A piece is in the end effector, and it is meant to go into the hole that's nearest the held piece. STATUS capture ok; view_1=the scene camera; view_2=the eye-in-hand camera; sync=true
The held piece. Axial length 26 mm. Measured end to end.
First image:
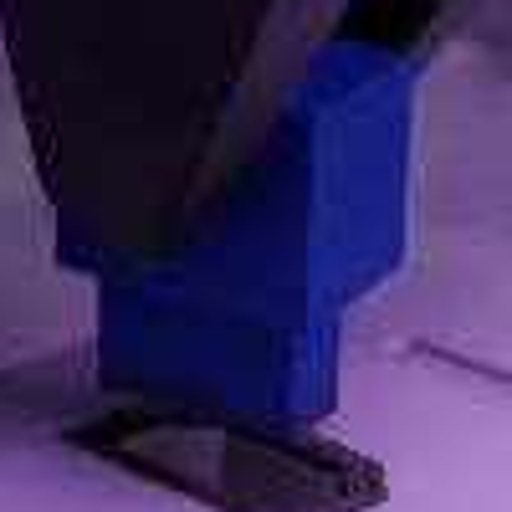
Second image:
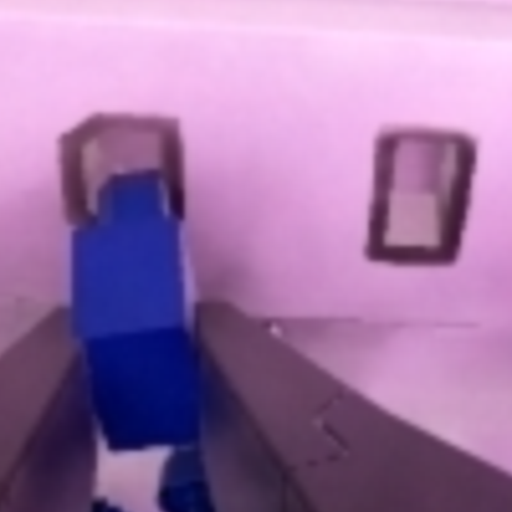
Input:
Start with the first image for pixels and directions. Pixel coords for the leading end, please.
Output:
(224, 391)
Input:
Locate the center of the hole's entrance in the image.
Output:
(238, 459)
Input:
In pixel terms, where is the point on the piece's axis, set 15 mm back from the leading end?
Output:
(226, 204)
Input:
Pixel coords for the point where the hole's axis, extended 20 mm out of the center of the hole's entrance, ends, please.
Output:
(268, 203)
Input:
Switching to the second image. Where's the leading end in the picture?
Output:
(139, 221)
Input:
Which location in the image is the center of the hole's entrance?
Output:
(122, 184)
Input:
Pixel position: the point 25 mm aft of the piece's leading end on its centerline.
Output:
(146, 383)
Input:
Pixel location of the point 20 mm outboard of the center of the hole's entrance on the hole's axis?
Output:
(100, 305)
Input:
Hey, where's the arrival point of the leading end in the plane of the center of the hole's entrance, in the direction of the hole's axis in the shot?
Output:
(145, 184)
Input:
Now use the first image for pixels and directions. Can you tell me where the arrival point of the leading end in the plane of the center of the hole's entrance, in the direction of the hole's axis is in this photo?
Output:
(215, 471)
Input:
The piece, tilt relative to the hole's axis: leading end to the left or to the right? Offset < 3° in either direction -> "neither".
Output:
Right
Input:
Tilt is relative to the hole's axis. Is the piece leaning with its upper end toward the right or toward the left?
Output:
Its upper end is leaning toward the left.
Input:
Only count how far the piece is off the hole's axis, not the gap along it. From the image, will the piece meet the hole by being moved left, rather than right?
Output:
No
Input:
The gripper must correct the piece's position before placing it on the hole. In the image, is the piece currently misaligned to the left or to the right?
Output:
To the left
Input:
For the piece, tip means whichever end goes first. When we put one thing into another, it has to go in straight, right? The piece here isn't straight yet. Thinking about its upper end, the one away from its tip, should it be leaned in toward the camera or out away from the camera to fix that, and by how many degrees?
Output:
Out away from the camera, 7 degrees.
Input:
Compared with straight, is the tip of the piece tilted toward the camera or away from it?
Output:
The tip is tilted 7° away from the camera.
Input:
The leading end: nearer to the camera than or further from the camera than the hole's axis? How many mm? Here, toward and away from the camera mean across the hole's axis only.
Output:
Nearer, 2.4 mm
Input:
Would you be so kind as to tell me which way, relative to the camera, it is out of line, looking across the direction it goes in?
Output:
Toward the camera
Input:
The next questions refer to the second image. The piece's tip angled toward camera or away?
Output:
away
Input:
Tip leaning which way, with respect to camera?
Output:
Away from the camera.
